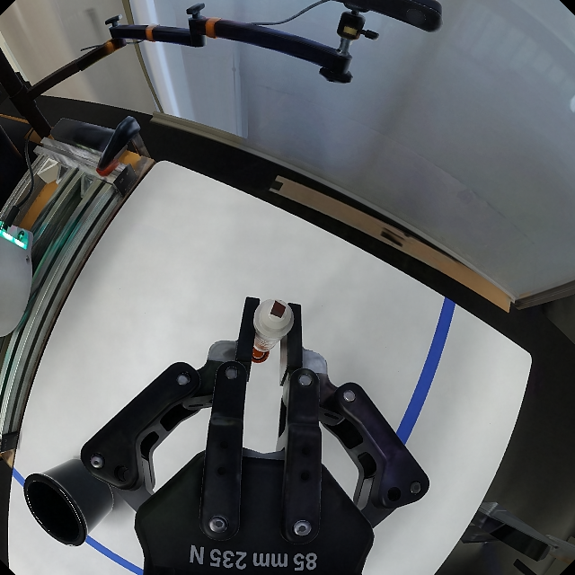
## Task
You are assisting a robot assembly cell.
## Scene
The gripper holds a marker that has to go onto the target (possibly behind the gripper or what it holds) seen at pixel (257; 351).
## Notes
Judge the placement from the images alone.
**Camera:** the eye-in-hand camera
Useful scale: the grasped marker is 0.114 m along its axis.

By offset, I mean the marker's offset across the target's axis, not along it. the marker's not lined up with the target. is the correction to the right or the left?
to the left
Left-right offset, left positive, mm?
-4.1 mm
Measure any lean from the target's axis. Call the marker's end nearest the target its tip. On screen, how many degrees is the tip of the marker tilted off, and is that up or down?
2.9°, down
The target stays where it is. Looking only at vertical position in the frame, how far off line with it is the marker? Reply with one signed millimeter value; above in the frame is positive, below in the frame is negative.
+8.9 mm
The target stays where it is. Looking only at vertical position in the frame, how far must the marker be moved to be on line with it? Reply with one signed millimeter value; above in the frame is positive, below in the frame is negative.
-8.9 mm
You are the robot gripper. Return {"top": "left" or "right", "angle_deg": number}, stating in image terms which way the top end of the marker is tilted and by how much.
{"top": "right", "angle_deg": 1.9}
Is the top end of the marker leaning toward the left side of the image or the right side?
Right side
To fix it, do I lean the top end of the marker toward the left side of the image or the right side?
Left side
